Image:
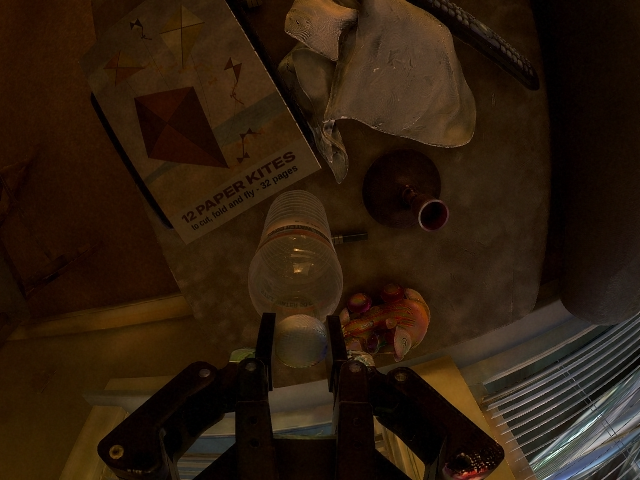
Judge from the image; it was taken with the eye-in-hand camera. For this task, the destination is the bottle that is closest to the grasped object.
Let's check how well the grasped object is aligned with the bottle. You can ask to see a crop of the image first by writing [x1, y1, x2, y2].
[250, 270, 350, 370]
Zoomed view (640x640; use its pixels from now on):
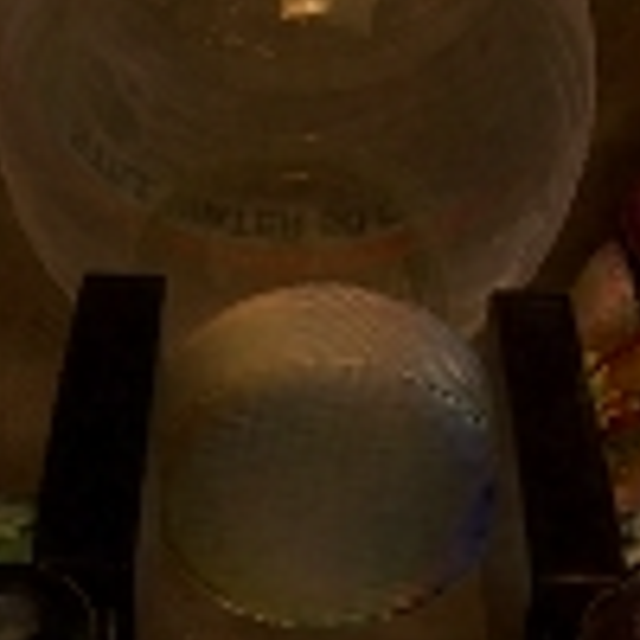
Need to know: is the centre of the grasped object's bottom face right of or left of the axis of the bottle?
right
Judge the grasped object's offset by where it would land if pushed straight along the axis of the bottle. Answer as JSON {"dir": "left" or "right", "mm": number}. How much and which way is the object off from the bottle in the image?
{"dir": "right", "mm": 3.1}
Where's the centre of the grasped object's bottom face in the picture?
(324, 426)
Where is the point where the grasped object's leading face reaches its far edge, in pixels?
(324, 555)
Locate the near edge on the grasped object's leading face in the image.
(325, 282)
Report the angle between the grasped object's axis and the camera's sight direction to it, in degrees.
38
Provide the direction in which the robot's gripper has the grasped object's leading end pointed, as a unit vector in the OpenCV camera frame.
[-0.07, -0.34, 0.94]
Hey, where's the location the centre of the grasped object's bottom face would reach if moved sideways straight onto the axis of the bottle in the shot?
(286, 426)
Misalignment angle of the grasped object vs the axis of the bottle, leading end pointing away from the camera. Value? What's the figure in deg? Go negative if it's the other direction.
4
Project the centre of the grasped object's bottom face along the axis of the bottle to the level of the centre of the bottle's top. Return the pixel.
(323, 367)
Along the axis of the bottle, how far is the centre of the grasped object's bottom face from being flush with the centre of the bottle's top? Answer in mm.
7.7 mm
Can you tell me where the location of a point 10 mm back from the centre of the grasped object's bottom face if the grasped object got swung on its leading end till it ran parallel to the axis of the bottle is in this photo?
(326, 510)
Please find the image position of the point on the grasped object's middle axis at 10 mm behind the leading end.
(326, 503)
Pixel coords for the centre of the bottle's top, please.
(287, 367)
